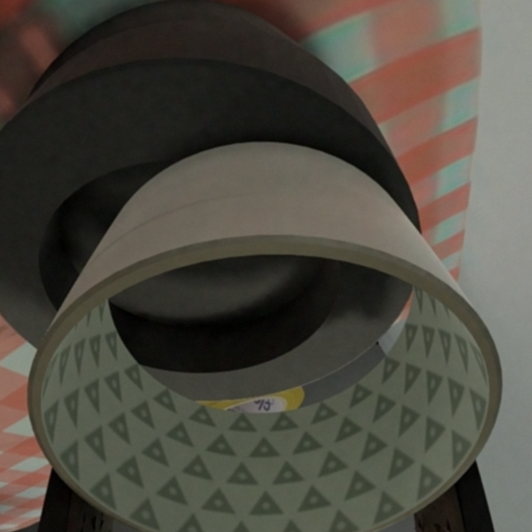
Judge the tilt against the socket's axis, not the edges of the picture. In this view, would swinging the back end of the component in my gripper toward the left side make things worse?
Yes
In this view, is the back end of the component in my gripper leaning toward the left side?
Yes
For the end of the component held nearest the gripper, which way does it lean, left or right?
left
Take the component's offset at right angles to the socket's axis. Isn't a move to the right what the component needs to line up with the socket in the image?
No
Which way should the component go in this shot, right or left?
It should go left.
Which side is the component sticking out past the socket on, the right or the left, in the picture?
right
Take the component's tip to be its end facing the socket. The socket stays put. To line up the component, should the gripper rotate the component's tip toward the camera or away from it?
Rotate the tip 15° toward the camera.
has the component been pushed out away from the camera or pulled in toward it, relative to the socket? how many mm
pulled in toward the camera, 9.2 mm
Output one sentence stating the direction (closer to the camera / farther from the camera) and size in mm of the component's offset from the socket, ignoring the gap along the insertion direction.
The component is 9.2 mm closer to the camera.
